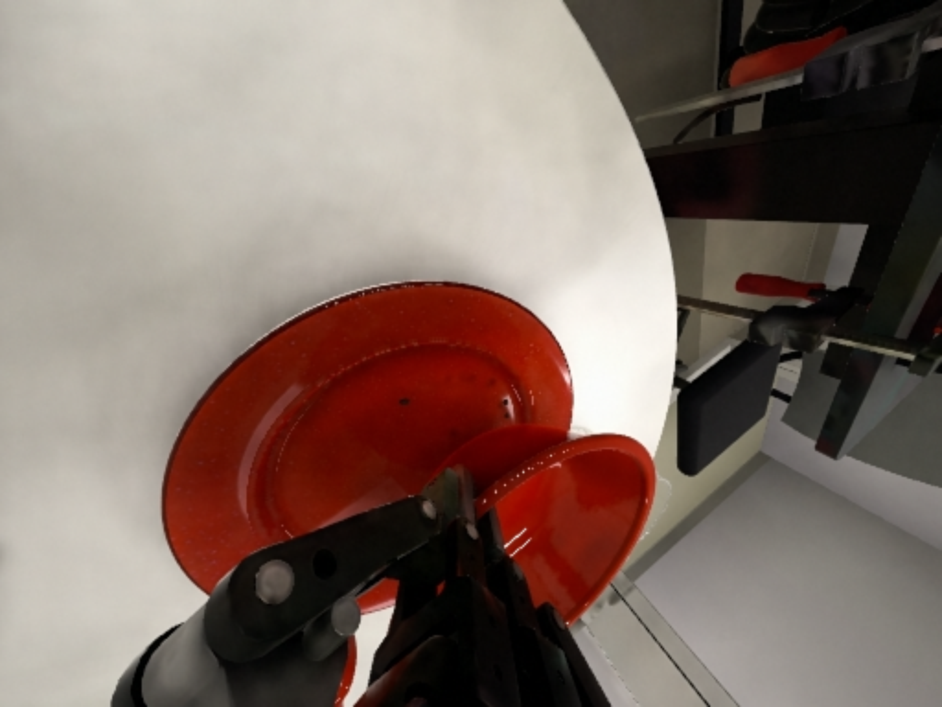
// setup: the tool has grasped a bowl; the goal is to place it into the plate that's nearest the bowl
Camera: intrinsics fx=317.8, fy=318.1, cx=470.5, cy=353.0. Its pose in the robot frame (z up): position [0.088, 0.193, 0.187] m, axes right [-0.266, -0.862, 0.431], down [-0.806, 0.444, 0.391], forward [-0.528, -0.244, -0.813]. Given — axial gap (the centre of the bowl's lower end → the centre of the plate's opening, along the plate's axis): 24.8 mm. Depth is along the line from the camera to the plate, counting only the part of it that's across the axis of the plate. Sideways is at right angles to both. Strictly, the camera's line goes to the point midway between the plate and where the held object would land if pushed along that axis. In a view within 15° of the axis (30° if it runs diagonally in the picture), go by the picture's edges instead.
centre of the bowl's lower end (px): (489, 489)
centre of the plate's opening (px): (437, 471)
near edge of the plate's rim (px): (354, 339)
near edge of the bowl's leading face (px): (464, 441)
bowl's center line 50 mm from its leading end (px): (534, 555)
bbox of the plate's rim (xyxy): [237, 315, 567, 592]
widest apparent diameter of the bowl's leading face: 155 px
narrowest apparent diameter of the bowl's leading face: 94 px
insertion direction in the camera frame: [-0.43, -0.39, 0.81]
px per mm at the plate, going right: 1.5
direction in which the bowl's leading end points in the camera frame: [-0.45, -0.36, 0.82]
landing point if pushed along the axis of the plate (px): (473, 464)

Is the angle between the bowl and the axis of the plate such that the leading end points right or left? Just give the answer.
left

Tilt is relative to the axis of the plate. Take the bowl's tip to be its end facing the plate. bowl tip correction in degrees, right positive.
2

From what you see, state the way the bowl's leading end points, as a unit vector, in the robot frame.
[-0.02, 0.03, -1.00]

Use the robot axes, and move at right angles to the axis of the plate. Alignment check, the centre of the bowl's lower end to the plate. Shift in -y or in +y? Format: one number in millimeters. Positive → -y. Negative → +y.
-25

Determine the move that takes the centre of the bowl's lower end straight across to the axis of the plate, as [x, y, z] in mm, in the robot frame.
[13.4, 24.8, 0.0]

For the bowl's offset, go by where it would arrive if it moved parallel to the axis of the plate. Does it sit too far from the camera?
Yes.

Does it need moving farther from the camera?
No.
